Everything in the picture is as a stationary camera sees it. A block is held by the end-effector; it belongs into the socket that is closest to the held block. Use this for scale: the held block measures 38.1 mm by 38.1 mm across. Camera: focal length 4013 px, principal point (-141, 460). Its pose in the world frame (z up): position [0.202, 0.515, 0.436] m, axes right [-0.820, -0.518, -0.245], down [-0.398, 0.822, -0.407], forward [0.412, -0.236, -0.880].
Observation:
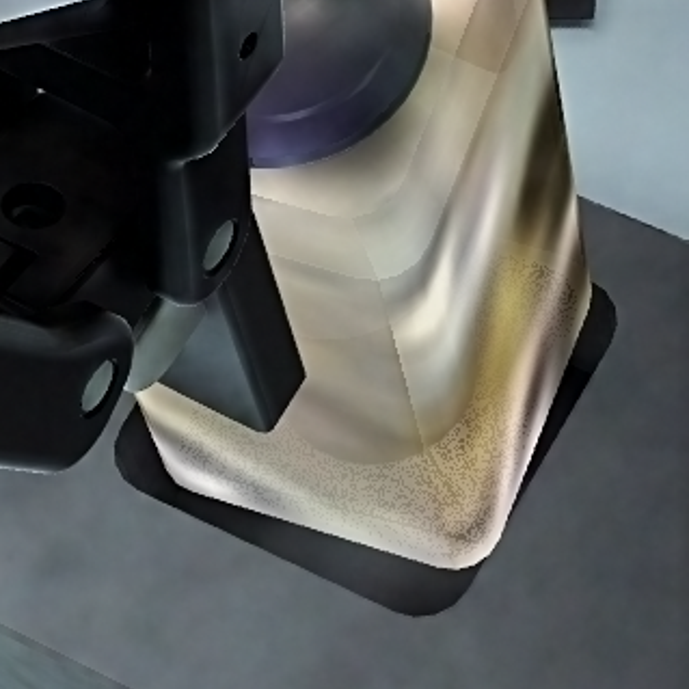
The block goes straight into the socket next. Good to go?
Not yet. Twist the block 8° clockwise, as seen from its top. Then push it straight in.
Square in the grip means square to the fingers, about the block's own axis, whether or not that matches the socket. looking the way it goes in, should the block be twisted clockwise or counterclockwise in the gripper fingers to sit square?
clockwise
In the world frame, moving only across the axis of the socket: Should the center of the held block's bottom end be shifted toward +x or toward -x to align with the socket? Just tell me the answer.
+x
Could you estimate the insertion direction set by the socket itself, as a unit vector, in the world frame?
[0.00, 0.00, -1.00]
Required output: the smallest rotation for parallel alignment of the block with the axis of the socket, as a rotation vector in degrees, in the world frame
[1, 1, 0]
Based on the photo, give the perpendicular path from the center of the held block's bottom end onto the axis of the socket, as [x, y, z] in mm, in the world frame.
[1.6, 0.9, 0.0]
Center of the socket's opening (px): (363, 385)
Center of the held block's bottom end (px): (377, 376)
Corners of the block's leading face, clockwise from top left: (276, 179), (605, 270), (483, 584), (150, 481)
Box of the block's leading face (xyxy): [150, 179, 605, 584]
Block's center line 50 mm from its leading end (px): (318, 168)
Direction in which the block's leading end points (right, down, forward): [0.23, 0.39, 0.89]
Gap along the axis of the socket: 2.1 mm
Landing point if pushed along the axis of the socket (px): (379, 384)
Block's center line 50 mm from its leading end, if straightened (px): (309, 158)
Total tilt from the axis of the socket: 2°
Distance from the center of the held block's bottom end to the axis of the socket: 1.8 mm
